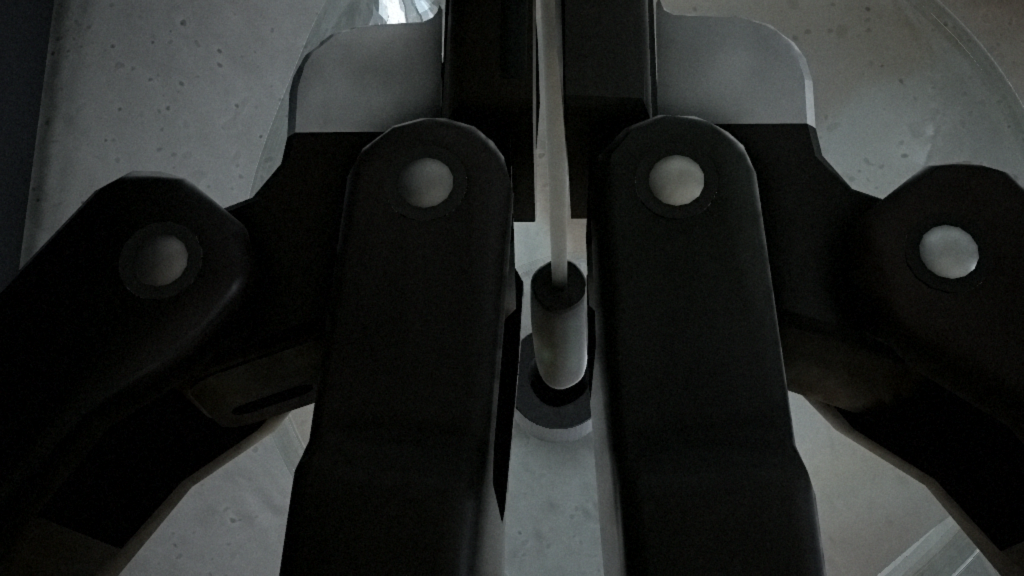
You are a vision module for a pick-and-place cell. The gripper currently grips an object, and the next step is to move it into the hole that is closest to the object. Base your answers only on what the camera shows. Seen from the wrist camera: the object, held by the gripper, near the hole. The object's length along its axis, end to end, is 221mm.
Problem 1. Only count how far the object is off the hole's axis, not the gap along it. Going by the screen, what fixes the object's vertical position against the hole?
Bring it higher

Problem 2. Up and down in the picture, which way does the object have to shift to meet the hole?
Up

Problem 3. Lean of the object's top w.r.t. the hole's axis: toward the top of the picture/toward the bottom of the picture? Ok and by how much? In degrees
Up, 1°

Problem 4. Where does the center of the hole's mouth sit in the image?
x=558, y=376

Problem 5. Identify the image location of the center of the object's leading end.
x=561, y=366

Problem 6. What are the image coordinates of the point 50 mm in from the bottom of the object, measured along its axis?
x=560, y=319

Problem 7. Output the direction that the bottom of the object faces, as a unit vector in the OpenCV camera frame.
[0.04, 0.27, 0.96]

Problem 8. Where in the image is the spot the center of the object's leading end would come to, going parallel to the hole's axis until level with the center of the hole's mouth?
x=560, y=386

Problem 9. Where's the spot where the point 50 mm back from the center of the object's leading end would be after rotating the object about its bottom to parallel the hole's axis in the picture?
x=563, y=321
